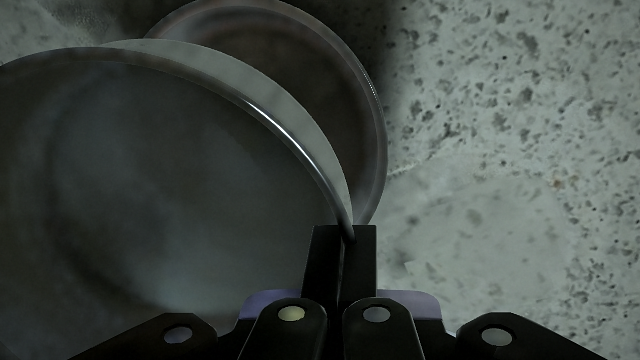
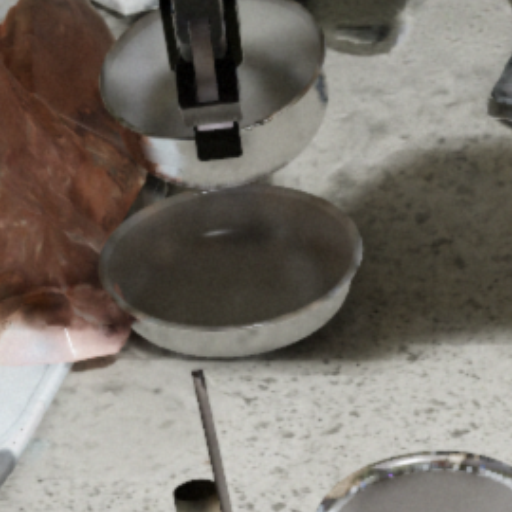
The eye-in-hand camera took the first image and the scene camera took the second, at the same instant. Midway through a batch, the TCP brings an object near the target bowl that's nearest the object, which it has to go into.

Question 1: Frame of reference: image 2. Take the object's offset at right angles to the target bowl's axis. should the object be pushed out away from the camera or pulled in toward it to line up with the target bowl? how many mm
pushed out away from the camera, 18 mm
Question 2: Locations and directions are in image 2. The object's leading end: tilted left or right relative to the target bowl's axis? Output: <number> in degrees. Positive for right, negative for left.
7
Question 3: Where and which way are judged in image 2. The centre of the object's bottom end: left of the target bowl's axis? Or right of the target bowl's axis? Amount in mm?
6 mm right
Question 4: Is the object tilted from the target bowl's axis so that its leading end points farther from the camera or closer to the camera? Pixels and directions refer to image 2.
Farther
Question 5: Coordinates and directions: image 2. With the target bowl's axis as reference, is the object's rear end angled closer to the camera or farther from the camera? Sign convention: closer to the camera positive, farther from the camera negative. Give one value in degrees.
8
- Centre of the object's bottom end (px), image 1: [188, 198]
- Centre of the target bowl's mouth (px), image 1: [242, 147]
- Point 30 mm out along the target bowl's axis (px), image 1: [214, 166]
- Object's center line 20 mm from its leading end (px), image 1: [165, 231]
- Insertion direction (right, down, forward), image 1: [0.27, -0.31, 0.91]
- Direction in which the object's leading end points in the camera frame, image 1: [0.12, -0.42, 0.90]
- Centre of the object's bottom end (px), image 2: [229, 128]
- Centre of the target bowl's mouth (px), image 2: [229, 254]
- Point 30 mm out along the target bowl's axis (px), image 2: [224, 203]
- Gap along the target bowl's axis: 85 mm
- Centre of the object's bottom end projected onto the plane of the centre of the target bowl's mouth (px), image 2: [244, 272]
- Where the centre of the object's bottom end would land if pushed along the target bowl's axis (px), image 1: [279, 134]
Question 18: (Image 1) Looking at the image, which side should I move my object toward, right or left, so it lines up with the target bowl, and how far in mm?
Left, 18 mm
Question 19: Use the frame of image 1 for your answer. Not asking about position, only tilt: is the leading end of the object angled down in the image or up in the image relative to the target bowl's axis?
Up
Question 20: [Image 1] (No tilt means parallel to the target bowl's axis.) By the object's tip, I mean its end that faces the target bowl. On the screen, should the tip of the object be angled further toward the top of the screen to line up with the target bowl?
No
